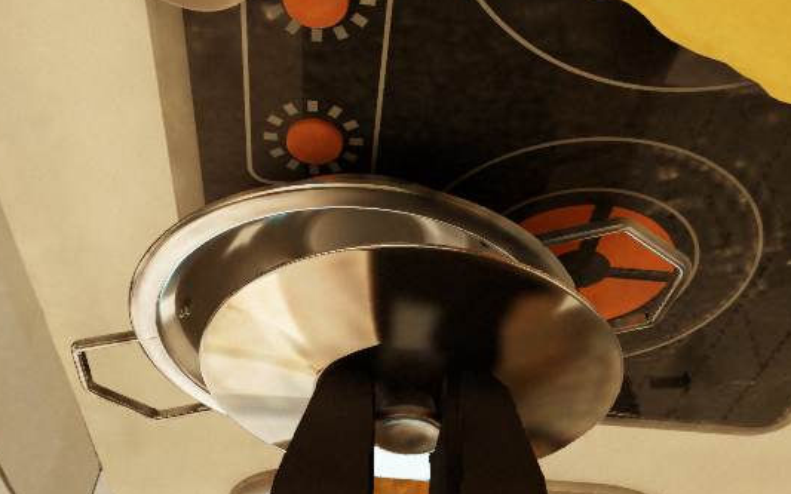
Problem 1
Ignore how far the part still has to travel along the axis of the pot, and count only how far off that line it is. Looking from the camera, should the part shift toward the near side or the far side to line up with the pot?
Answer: Far side
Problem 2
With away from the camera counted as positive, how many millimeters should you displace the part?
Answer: 17.8 mm
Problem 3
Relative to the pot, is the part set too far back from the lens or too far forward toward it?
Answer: Too far forward toward the lens, 17.8 mm.
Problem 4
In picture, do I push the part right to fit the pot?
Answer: No
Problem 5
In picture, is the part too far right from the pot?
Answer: Yes
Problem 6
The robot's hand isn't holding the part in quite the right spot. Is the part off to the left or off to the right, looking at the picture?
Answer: It's off to the right.
